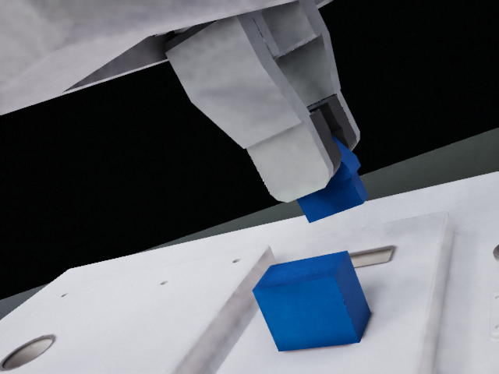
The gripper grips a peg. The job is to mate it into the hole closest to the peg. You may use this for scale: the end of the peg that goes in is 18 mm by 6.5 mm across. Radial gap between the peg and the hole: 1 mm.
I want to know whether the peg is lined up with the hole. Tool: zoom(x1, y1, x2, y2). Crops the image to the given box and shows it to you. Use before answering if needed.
zoom(290, 150, 440, 300)
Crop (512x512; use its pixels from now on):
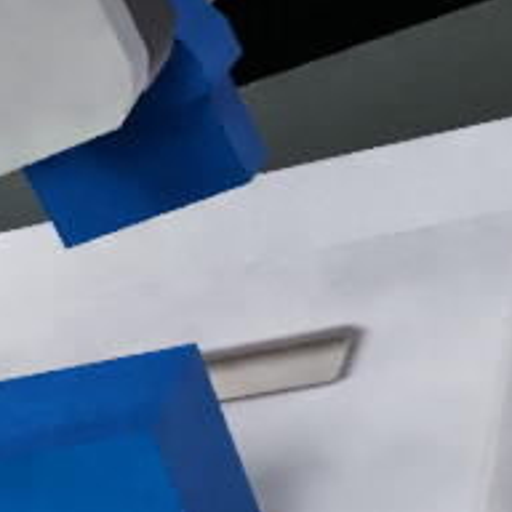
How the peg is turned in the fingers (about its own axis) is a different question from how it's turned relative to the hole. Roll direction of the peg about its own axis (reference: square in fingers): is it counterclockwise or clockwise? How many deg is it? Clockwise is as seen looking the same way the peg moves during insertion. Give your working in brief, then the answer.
Across its bottom, its midline runs from [76, 236] to [261, 167]
Square in the fingers, that would run from [76, 235] to [260, 168]
So it's rolled about 0°
=> 0°
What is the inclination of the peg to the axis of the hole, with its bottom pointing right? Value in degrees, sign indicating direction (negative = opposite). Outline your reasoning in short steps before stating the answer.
Bottom at [166, 202]
10 mm back along its center line: [113, 99]
If it were straight, that would be at [126, 95]
The difference has a component of 13.6 px left
At about 12.04 px/mm, that's 13.6 / 12.04 = 1.1 mm
Its back end leans asin(1.1 / 10) = 6° that way, so its bottom points right
=> 6
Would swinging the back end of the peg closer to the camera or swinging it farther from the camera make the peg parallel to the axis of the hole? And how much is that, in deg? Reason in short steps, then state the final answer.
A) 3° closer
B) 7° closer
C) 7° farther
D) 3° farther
Bottom at [166, 202]
10 mm back along its center line: [113, 99]
If it were straight, that would be at [126, 95]
The difference has a component of 1.8 px farther from the camera
At about 3.03 px/mm, that's 1.8 / 3.03 = 0.6 mm
Its back end leans asin(0.6 / 10) = 3° that way, so its bottom points closer to the camera
=> A
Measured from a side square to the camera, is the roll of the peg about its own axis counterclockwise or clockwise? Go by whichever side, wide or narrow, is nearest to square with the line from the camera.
Clockwise
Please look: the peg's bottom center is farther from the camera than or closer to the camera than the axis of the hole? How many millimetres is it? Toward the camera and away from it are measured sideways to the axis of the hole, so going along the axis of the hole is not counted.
Closer, 0.1 mm
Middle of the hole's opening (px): [230, 374]
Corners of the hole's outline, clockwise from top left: [136, 371], [352, 331], [335, 378], [111, 417]
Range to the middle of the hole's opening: 17.2 cm
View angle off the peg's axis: 75°
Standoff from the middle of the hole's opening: 16.7 mm
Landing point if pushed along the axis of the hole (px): [230, 375]
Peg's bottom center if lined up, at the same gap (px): [166, 202]
